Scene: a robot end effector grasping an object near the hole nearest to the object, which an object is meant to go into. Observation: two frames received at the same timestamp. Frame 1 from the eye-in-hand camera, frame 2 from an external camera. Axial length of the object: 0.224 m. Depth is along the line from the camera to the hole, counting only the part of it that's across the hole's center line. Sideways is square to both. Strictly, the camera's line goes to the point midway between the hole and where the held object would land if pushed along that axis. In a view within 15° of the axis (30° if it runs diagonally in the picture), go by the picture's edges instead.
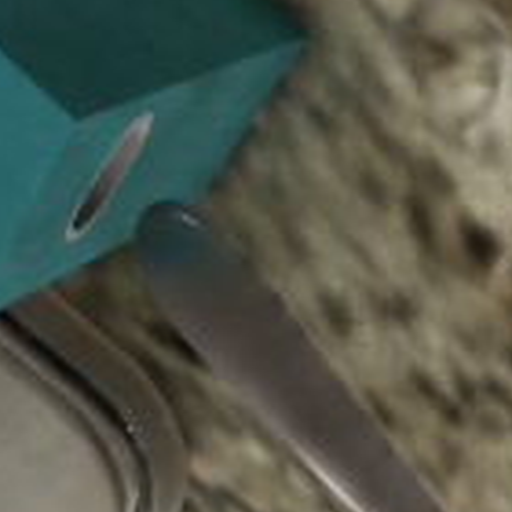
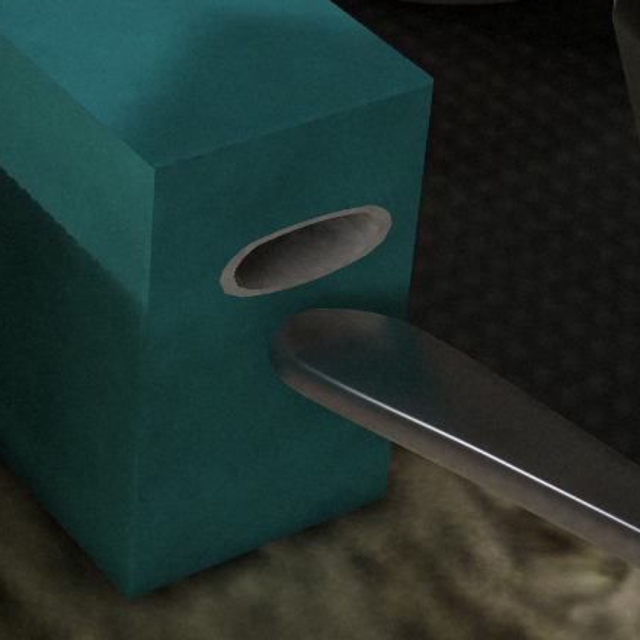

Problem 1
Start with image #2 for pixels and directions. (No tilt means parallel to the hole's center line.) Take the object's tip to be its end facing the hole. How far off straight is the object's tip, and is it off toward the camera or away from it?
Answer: 8.8°, away from the camera

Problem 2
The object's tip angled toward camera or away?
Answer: away

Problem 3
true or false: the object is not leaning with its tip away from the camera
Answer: false

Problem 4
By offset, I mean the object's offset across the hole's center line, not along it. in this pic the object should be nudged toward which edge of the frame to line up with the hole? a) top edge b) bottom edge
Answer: a

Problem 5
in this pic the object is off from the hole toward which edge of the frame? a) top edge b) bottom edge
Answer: b

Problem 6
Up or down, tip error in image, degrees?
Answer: Down 7.6°

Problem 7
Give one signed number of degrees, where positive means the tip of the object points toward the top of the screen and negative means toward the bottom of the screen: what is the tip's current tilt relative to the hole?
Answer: -7.6
